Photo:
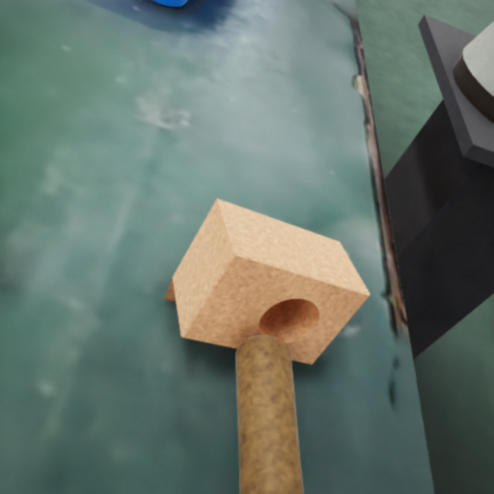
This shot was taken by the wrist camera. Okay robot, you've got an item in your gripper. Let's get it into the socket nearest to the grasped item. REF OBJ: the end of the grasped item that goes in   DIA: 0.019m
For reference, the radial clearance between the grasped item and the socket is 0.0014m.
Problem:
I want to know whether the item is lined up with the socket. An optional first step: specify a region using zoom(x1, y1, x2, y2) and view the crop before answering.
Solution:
zoom(180, 250, 420, 490)
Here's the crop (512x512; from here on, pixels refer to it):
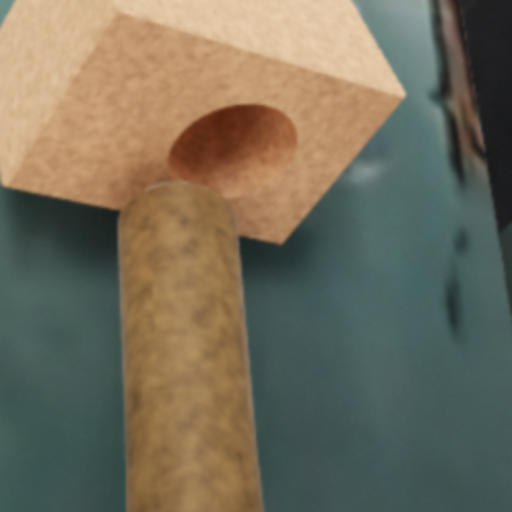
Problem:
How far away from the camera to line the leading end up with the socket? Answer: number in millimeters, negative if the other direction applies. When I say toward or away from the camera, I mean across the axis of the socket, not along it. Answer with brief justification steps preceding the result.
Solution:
Leading end at (176, 210), socket at (233, 153)
Gap along the axis ≈ 3.5 mm
Pushed straight in, it lands at (171, 194)
Its miss has a component of 18.6 px away from the camera
Scale that way ≈ 4.01 px/mm
Offset = 18.6 / 4.01 = 4.6 mm
Final answer: -4.6
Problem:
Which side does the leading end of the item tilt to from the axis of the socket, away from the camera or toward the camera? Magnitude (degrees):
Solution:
away, 3°
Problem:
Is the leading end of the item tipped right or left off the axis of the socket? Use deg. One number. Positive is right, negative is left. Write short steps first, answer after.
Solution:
Leading end at (176, 210)
30 mm back along its center line: (187, 373)
If it were straight, that would be at (225, 371)
The difference has a component of 36.6 px left
At about 7.12 px/mm, that's 36.6 / 7.12 = 5.1 mm
Its back end leans asin(5.1 / 30) = 10° that way, so its leading end points right
Final answer: 10
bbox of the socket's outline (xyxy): [167, 104, 297, 199]
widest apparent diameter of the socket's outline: 134 px
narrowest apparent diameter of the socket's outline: 88 px
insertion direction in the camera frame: [-0.21, -0.61, 0.77]
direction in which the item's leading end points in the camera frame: [-0.03, -0.61, 0.79]
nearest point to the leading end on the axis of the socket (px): (238, 168)
